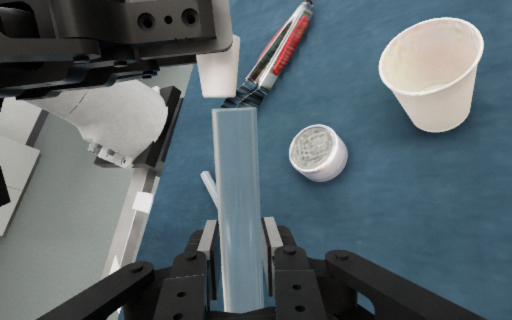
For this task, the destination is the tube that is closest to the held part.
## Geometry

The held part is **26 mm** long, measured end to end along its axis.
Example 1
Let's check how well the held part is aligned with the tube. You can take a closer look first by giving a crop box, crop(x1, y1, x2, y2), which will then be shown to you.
crop(170, 10, 290, 130)
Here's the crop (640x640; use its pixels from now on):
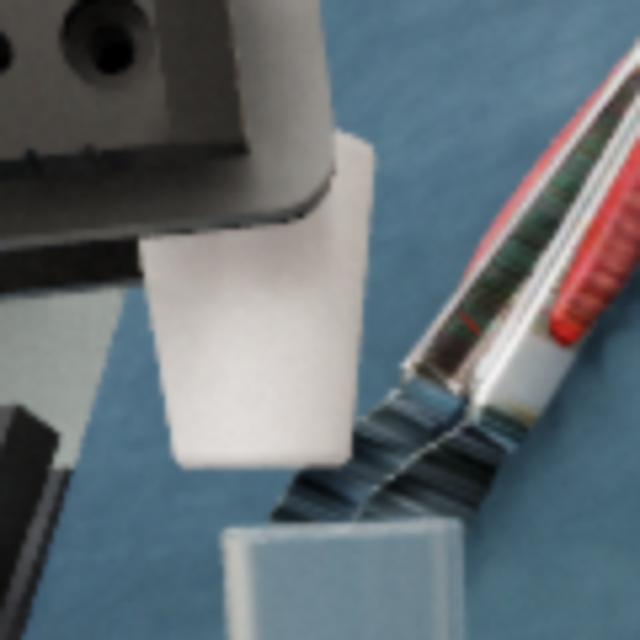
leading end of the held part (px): [263, 465]
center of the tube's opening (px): [341, 523]
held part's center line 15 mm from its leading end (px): [256, 286]
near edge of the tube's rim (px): [344, 523]
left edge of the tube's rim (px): [234, 527]
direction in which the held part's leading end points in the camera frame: [0.02, 0.98, 0.20]
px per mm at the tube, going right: 11.4
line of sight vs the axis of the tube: 90°
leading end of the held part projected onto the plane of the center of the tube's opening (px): [266, 526]

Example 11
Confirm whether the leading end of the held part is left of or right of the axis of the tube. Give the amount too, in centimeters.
left, 0.65 cm

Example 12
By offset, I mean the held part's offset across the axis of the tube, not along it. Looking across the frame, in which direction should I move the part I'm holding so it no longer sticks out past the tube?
To the right.

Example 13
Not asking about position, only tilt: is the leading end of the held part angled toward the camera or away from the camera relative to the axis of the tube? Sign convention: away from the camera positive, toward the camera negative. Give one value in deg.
1
